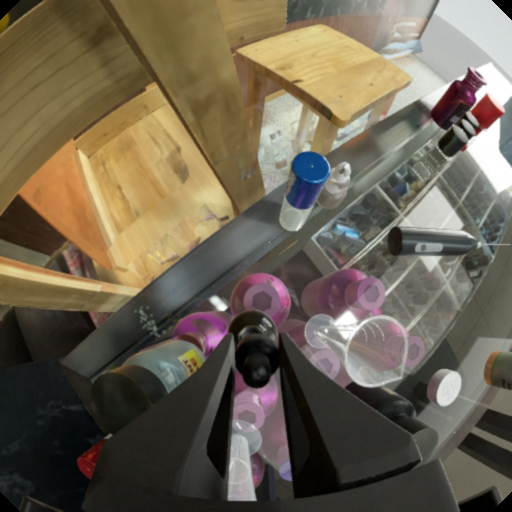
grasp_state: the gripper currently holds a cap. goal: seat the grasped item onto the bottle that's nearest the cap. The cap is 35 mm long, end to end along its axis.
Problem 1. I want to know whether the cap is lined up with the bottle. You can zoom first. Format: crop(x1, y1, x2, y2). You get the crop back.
crop(210, 320, 310, 420)
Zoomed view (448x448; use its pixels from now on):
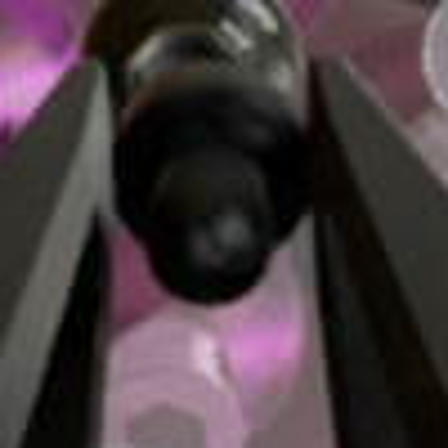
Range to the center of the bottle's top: 14.5 cm

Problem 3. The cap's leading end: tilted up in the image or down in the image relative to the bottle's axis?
Up
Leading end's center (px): [211, 149]
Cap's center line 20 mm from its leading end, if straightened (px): [210, 188]
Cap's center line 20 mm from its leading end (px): [209, 208]

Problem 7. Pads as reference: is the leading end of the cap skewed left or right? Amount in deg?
1 degree right

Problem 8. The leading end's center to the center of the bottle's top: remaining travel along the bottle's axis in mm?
Can't tell exactly from nearly end-on: roughly 7 to 22 mm. A side view would settle it.
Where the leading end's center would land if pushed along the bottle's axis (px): [211, 121]

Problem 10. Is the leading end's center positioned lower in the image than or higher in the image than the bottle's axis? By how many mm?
4 mm lower

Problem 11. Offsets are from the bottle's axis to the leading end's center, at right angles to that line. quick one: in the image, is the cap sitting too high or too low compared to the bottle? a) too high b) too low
b

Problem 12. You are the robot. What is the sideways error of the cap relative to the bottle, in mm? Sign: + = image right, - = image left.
+4 mm

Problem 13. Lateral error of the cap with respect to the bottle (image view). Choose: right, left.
Right

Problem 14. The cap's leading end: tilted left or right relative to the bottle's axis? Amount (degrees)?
0 degrees
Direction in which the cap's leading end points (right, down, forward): [0.01, 0.10, 1.00]
